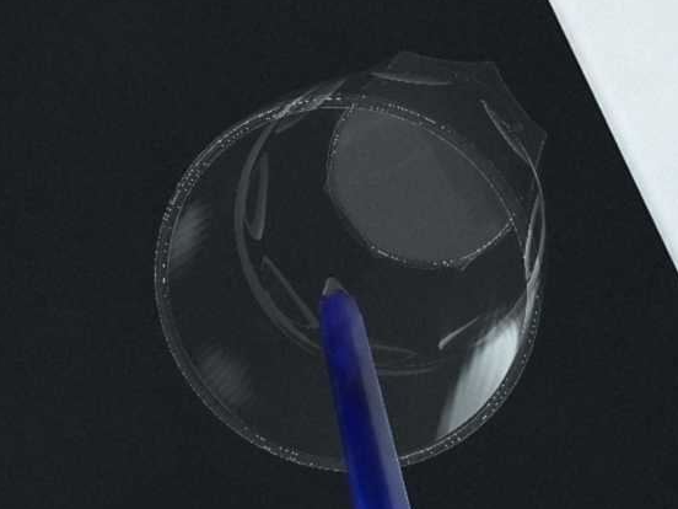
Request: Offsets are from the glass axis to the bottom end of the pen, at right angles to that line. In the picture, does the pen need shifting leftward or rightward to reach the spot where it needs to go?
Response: It needs shifting rightward.
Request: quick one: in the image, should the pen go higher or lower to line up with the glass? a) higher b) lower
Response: b
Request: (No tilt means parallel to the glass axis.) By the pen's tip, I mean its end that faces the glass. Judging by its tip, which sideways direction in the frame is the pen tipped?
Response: Left
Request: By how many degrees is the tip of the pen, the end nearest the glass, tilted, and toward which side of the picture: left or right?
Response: 17° to the left
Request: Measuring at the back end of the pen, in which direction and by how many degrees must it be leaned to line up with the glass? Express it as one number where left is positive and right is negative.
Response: +17°
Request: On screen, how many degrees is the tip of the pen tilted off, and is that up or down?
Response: 6°, up
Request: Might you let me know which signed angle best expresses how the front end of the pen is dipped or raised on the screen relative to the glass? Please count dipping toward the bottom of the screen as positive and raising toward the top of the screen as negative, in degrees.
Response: -6°
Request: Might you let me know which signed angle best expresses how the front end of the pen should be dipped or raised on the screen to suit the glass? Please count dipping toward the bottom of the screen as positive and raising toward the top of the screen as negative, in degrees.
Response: +6°
